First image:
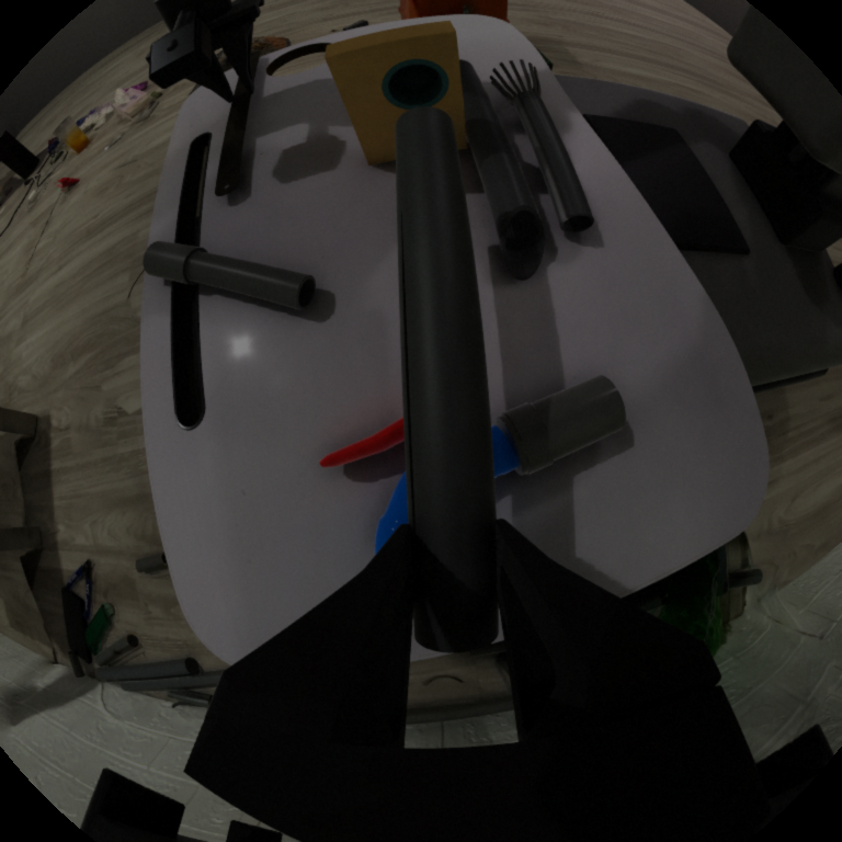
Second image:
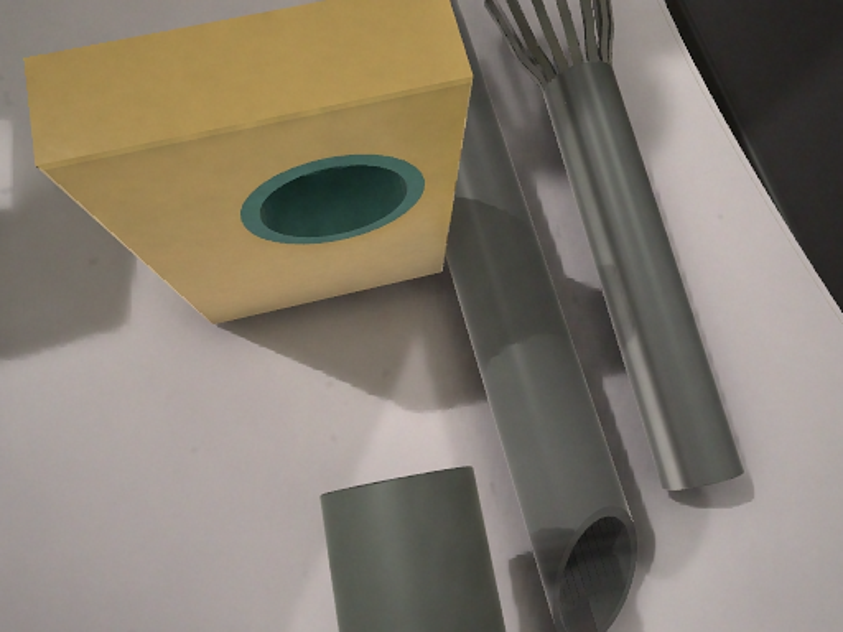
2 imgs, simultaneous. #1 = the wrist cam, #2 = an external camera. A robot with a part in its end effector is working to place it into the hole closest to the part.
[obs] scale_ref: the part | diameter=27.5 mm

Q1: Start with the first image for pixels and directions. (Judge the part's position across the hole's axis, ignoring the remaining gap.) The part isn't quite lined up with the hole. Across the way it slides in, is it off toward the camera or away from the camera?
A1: toward
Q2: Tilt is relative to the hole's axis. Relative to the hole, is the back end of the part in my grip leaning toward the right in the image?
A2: No
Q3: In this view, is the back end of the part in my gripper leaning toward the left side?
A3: Yes
